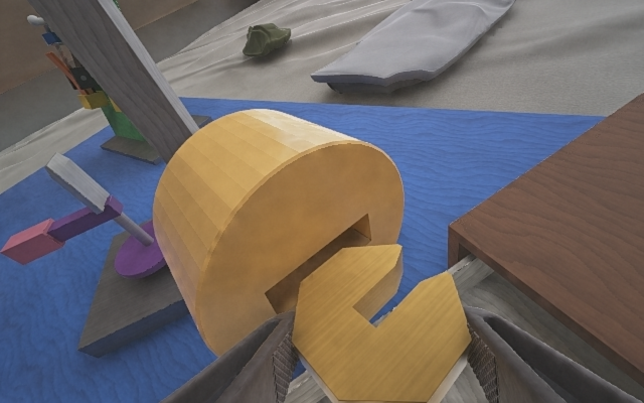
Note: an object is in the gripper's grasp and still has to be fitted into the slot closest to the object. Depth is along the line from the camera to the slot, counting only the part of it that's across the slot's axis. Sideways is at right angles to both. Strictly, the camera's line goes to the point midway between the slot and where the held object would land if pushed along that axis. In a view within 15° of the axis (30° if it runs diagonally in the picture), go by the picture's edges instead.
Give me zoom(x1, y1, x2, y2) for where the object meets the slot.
zoom(160, 73, 490, 403)
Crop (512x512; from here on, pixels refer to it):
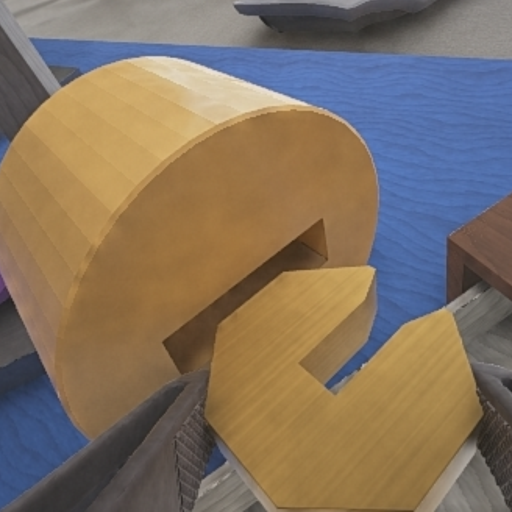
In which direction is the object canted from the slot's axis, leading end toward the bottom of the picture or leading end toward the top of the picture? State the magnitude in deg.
2° down
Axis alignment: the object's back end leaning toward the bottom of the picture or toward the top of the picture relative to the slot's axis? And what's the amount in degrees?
2° up
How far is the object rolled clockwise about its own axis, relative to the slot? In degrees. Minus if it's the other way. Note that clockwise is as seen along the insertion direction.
2
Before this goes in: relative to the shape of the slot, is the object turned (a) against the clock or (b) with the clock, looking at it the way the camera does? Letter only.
b
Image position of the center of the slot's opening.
(256, 295)
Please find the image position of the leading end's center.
(257, 317)
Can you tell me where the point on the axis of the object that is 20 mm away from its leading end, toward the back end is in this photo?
(327, 376)
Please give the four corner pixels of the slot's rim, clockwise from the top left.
(161, 341), (323, 217), (328, 260), (184, 380)
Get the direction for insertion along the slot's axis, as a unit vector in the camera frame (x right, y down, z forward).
[-0.62, -0.40, 0.67]
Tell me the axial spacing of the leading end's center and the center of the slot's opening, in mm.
4.4
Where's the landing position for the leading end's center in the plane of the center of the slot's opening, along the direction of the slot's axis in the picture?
(245, 305)
